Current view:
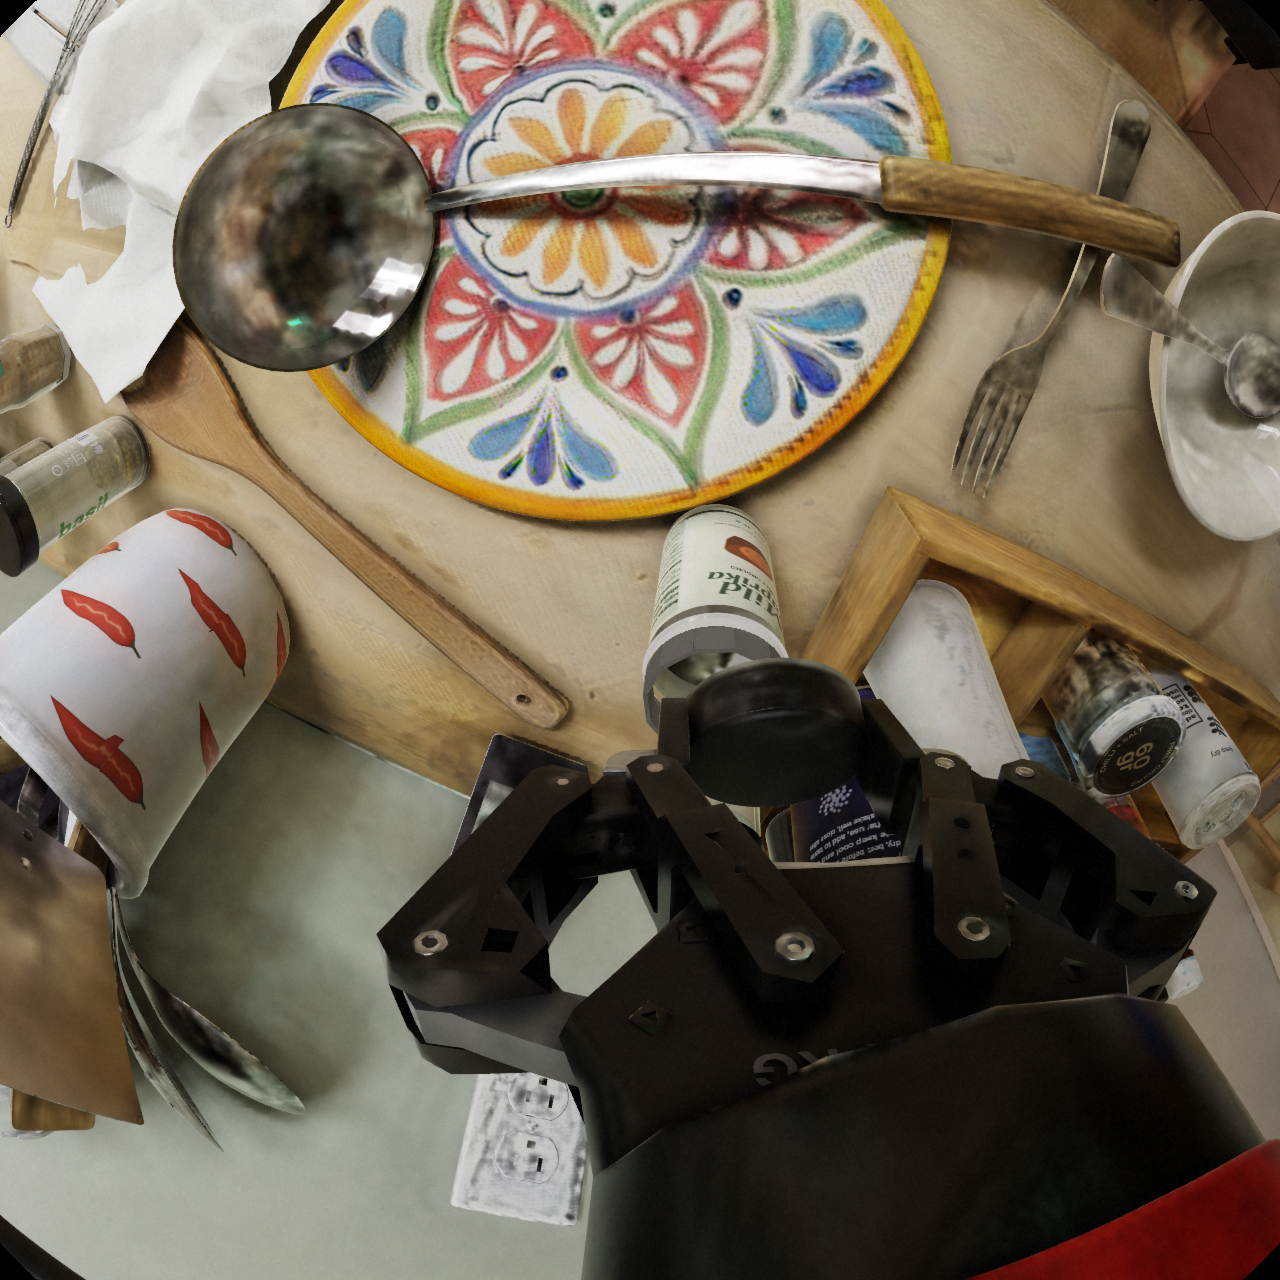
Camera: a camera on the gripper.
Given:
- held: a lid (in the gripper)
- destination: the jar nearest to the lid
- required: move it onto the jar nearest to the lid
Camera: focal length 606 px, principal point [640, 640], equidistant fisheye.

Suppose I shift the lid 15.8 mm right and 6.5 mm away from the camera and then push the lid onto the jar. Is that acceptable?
Not yet. That move goes the wrong way. Swing the lid's rear end 11.8° towards the camera, pivoting on its leading end. Move the lid 15.8 mm left and 6.5 mm away from the camera. Then push it straight on.
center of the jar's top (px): [716, 707]
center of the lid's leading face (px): [770, 716]
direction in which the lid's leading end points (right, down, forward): [0.04, -0.73, 0.68]
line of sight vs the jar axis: 41.8°
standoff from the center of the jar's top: 12.5 mm
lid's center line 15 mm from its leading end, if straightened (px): [774, 755]
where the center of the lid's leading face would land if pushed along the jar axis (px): [767, 688]
